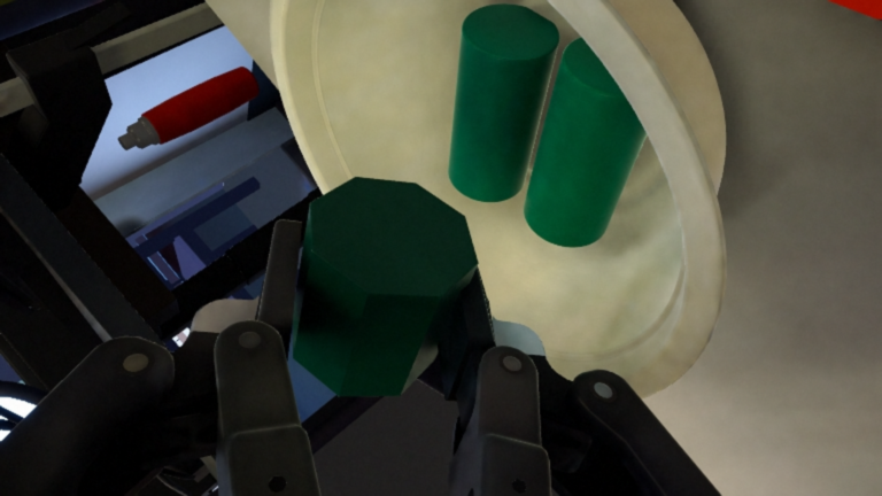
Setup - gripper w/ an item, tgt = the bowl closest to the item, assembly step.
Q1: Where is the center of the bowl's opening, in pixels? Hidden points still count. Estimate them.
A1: (445, 193)
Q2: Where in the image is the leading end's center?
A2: (421, 253)
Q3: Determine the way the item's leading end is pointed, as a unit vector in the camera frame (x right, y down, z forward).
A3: [0.55, -0.46, 0.70]
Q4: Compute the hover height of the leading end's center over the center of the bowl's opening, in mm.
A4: 17 mm
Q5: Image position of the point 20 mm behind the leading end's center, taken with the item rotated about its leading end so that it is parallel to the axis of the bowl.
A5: (367, 296)
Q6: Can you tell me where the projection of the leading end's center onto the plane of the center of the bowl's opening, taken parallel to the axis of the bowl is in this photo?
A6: (462, 220)
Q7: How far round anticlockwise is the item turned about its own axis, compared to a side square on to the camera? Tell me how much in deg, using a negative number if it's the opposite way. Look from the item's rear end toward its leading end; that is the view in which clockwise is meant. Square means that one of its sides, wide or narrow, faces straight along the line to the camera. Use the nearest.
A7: 22
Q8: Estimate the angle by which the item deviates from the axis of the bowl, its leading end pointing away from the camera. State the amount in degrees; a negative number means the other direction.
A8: 15
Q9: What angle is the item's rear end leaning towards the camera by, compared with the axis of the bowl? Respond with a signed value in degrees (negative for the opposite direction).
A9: 15
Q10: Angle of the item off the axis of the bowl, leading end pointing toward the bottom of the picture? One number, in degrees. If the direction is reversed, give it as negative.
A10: 0
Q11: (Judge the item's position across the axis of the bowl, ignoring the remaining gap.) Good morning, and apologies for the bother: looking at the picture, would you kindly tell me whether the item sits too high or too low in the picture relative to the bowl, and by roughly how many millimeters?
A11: Too low, by 9 mm
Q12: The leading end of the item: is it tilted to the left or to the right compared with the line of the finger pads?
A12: Right
